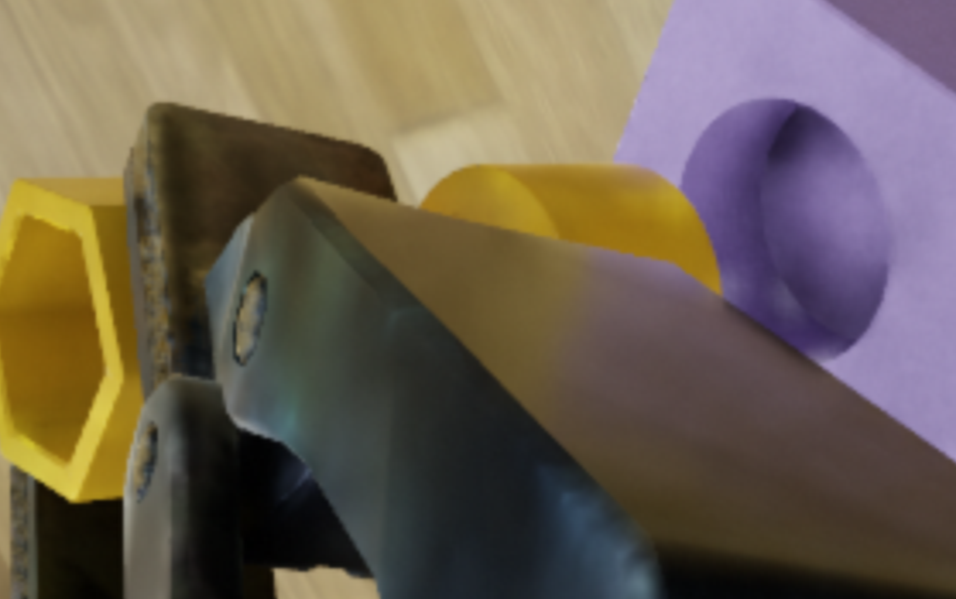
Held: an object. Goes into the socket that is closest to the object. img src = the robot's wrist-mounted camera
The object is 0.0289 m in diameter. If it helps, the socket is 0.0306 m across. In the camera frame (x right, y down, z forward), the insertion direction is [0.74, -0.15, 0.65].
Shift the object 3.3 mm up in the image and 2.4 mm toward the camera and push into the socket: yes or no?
No. Tilt the object's tail end 7° down in the image, pivoting on its leading end. Then make that move, and slide it straight in.
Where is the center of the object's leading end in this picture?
(627, 299)
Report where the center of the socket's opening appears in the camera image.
(778, 233)
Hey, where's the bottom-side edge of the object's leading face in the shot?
(646, 436)
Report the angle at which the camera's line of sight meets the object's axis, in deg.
48°
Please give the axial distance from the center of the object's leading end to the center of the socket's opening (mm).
22.6 mm
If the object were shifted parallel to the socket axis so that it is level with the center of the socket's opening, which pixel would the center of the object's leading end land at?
(769, 265)
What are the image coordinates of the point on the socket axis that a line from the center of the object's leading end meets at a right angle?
(636, 265)
